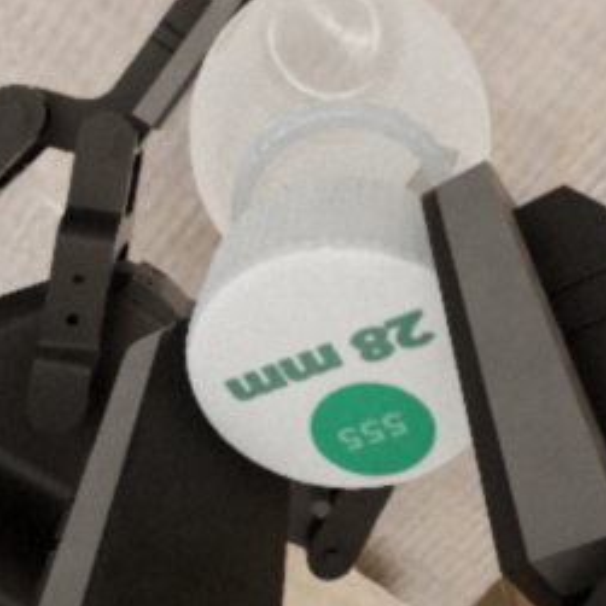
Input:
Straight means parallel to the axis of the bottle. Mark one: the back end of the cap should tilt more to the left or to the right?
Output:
right
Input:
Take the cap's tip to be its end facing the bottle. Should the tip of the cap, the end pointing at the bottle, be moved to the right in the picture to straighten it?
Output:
No
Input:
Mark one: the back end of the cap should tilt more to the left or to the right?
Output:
right
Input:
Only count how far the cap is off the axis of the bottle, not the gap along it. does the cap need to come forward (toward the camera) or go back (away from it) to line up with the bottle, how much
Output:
forward, 2.3 mm
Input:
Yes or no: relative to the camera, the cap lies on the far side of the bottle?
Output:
Yes
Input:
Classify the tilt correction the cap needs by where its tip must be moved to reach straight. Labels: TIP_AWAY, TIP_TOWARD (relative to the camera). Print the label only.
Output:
TIP_AWAY
